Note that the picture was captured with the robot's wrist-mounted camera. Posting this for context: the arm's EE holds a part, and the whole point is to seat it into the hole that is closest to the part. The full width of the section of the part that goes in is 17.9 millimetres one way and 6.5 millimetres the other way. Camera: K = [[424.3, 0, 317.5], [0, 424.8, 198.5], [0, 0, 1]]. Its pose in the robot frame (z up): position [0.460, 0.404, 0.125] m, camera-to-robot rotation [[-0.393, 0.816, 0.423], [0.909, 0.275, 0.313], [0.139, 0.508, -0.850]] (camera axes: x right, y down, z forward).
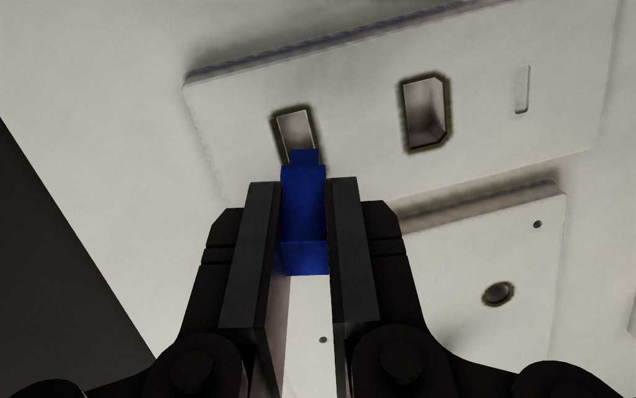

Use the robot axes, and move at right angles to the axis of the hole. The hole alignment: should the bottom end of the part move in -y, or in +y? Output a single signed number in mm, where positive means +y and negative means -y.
0

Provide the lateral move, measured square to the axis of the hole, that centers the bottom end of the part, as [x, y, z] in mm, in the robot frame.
[0.0, 0.2, 0.0]

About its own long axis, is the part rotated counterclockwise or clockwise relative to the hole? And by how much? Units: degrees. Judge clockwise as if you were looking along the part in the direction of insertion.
clockwise, 8°

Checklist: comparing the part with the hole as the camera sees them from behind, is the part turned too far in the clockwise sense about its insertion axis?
Yes

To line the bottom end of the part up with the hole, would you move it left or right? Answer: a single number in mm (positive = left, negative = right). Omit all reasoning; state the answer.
0

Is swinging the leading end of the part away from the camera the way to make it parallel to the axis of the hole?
yes

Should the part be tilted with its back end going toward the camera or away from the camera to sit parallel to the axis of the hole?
toward

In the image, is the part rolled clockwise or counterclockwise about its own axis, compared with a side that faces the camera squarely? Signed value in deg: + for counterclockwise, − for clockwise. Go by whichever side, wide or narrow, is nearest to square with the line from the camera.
6

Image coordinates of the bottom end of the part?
(307, 180)

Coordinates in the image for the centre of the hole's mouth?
(299, 146)

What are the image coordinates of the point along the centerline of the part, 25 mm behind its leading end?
(305, 255)

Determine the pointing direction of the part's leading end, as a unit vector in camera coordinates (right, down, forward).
[-0.01, -0.62, 0.79]

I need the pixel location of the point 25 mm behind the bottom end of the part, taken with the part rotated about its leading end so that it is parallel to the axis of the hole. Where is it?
(323, 241)

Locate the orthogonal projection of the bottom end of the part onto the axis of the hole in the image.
(308, 180)

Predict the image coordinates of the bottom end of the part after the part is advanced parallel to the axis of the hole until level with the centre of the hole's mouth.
(299, 146)

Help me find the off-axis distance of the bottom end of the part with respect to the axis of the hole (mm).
0 mm
